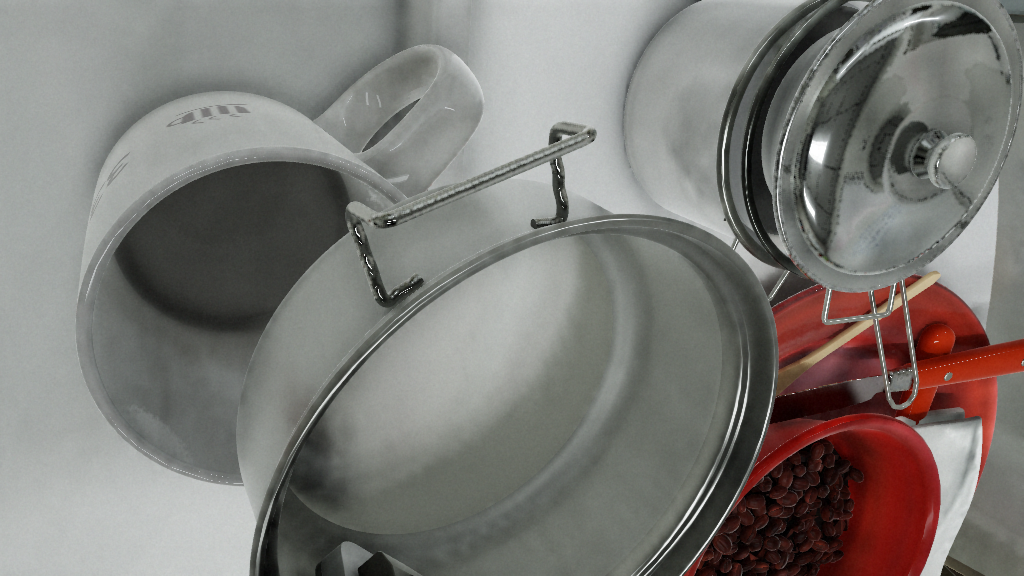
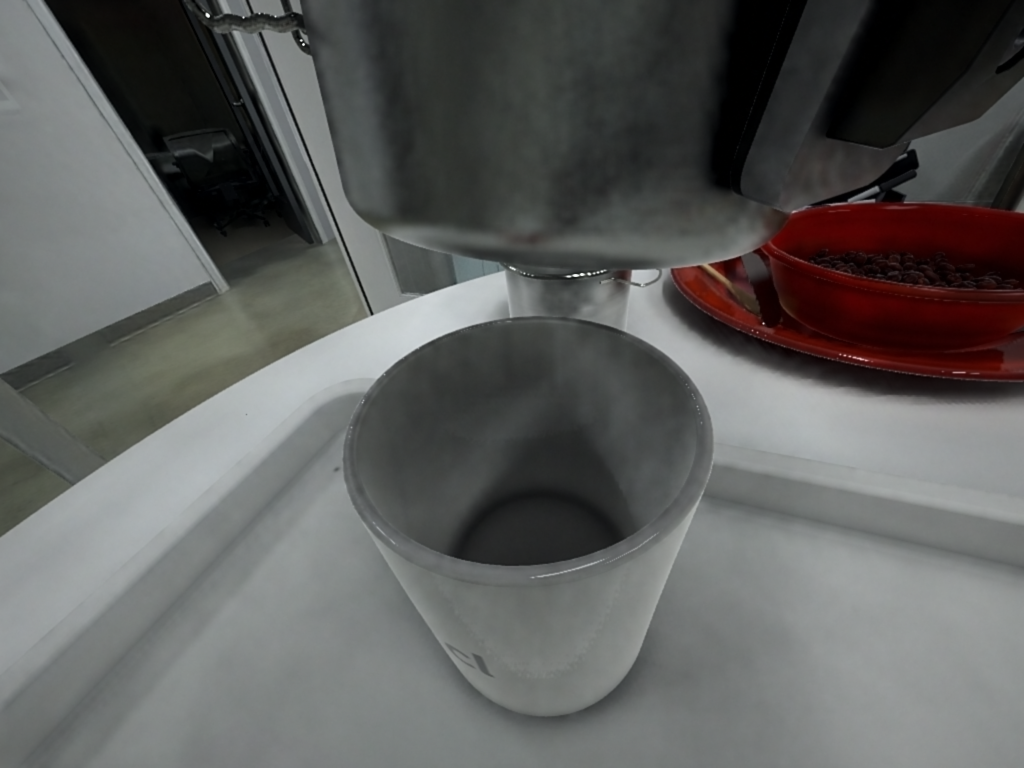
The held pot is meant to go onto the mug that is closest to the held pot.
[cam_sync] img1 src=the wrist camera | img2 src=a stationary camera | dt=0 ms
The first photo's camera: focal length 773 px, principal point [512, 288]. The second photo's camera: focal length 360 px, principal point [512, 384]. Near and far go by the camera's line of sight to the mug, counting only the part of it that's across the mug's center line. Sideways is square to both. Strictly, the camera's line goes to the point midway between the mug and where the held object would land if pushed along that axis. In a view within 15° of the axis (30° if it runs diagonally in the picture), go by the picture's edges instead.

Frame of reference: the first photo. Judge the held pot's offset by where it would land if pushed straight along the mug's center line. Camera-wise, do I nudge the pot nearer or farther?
nearer
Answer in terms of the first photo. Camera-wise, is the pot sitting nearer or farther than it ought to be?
farther
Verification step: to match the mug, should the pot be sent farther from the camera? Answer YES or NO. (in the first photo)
NO
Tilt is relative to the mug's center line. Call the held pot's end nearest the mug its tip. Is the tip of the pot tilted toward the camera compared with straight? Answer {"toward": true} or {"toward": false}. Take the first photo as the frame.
{"toward": true}
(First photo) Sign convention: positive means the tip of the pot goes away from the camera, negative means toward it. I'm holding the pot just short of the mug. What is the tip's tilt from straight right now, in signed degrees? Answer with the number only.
-9
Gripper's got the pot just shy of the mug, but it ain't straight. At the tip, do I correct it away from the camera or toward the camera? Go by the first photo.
Away
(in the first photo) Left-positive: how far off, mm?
-26.9 mm
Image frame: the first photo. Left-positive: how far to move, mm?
26.9 mm
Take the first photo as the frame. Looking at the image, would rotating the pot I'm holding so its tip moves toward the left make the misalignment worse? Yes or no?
Yes
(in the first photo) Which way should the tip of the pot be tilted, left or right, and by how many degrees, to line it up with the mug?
Right, 3 degrees
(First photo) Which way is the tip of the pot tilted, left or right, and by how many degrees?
Left, 3 degrees
